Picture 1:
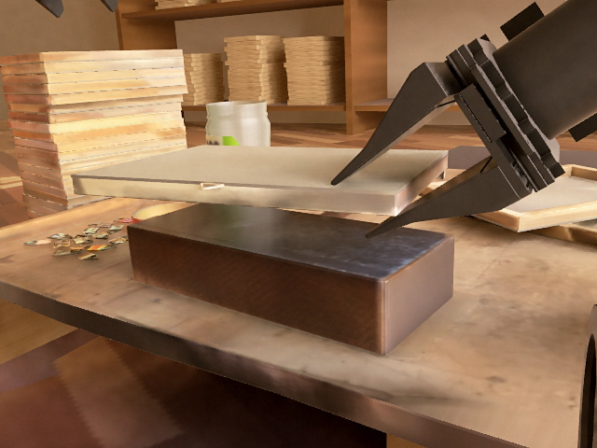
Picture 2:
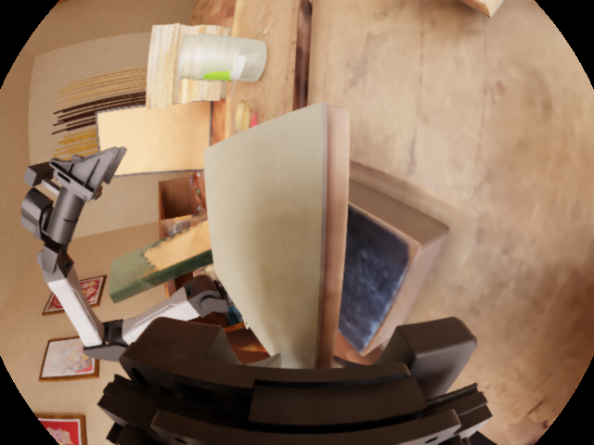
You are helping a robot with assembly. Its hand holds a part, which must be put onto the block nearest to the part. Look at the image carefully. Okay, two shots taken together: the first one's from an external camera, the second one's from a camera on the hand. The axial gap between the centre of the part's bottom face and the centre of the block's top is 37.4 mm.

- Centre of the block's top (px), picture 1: [277, 229]
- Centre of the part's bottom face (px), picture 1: [273, 180]
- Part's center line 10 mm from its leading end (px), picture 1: [272, 166]
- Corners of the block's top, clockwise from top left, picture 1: [121, 226], [213, 198], [456, 233], [386, 281]
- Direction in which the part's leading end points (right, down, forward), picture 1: [0.03, 0.97, 0.25]
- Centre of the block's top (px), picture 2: [287, 228]
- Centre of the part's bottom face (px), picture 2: [248, 237]
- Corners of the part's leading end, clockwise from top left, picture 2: [214, 149], [350, 108], [328, 395], [224, 270]
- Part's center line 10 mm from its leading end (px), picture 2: [237, 239]
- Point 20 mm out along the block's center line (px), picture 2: [267, 232]
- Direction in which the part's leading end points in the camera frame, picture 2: [0.84, -0.15, 0.53]
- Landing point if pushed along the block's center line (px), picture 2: [287, 228]
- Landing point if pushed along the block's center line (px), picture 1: [276, 230]

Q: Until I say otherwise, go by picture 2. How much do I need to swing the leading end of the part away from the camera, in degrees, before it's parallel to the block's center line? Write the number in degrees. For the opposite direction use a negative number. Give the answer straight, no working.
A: -1

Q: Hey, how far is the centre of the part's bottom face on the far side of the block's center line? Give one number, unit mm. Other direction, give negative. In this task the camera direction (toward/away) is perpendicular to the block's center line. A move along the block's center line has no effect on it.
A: 0.9

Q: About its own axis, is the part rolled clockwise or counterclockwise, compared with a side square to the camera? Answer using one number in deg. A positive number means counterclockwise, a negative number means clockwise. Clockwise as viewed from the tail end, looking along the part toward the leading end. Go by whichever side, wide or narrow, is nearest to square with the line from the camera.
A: -20

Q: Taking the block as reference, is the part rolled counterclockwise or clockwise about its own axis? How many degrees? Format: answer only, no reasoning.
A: Counterclockwise, 13°

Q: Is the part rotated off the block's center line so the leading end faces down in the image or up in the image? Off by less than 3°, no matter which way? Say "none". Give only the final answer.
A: none

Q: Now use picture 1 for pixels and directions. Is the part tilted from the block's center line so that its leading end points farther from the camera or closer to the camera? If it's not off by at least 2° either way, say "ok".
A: ok

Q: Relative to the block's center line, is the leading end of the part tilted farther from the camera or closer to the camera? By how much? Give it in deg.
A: Closer, 1°
